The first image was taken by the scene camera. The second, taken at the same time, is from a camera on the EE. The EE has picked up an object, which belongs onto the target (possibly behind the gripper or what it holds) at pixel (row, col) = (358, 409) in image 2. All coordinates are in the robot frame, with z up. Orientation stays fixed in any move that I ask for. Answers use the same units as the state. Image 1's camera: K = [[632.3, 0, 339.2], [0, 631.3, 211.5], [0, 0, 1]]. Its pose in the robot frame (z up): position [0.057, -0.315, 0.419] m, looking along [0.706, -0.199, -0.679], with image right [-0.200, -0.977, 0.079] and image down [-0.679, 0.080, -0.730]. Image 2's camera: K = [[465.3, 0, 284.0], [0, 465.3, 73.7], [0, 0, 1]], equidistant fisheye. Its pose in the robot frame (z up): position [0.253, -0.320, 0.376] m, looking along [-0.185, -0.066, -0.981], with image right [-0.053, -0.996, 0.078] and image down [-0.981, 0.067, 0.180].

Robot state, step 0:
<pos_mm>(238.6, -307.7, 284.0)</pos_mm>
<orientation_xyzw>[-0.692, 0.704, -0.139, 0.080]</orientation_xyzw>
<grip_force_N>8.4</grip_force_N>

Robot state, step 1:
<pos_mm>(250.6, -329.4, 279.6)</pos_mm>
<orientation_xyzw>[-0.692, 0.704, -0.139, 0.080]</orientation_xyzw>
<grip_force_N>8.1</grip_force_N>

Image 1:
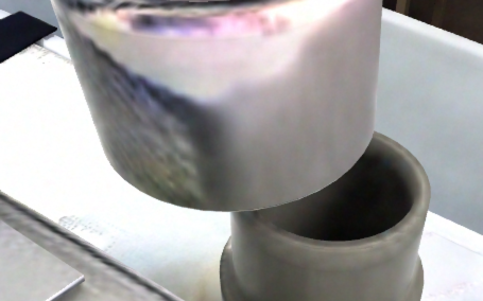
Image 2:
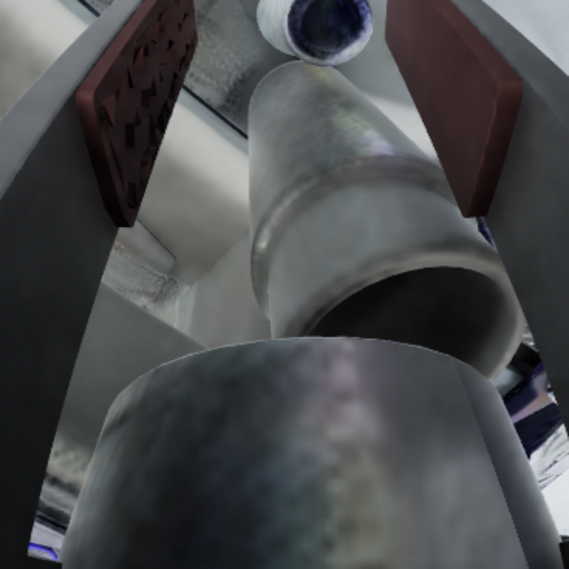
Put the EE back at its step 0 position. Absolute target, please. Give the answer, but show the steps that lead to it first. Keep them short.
Now at (250.6, -329.4, 279.6)
Move by (-12.0, 21.7, 4.4)
x: 250.6 - 12.0 = 238.6
y: -329.4 + 21.7 = -307.7
z: 279.6 + 4.4 = 284.0
Answer: (238.6, -307.7, 284.0)
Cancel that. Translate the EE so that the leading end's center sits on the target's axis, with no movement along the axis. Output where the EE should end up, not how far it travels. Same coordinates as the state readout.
(250.3, -352.4, 279.6)
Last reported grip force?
8.1 N
